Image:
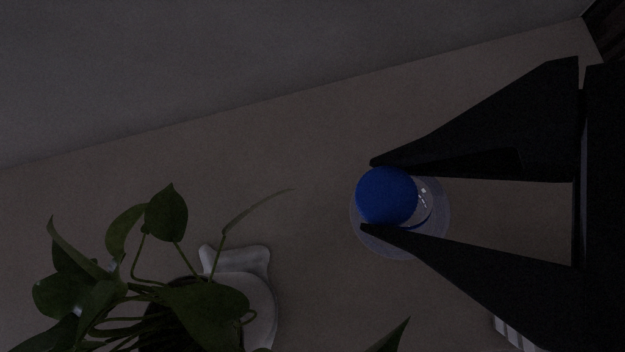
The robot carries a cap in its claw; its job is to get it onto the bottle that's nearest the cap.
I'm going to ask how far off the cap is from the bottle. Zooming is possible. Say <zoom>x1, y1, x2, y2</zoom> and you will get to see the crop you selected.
<zoom>330, 140, 470, 280</zoom>
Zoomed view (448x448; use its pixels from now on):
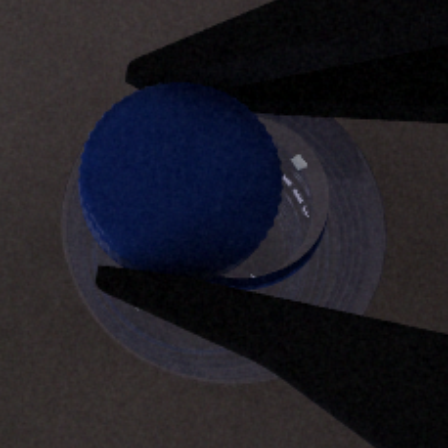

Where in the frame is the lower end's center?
(174, 188)

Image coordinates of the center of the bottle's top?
(242, 193)

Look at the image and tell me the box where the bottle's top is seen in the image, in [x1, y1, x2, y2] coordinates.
[160, 115, 328, 274]

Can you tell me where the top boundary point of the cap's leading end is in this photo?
(169, 96)

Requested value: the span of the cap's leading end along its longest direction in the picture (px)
196

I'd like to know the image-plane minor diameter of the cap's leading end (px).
186

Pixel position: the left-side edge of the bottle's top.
(159, 196)

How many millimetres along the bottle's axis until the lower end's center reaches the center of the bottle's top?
Unclear when looking along the axis: probably 1 to 16 mm. A look from the side would help.

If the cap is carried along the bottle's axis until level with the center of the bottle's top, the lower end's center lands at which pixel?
(173, 192)

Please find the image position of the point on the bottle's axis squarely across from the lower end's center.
(245, 190)

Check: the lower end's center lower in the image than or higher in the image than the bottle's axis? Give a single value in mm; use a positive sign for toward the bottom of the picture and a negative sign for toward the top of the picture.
-1

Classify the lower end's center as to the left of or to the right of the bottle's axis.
left

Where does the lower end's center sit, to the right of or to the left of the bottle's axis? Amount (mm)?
11 mm left

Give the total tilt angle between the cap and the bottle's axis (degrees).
1
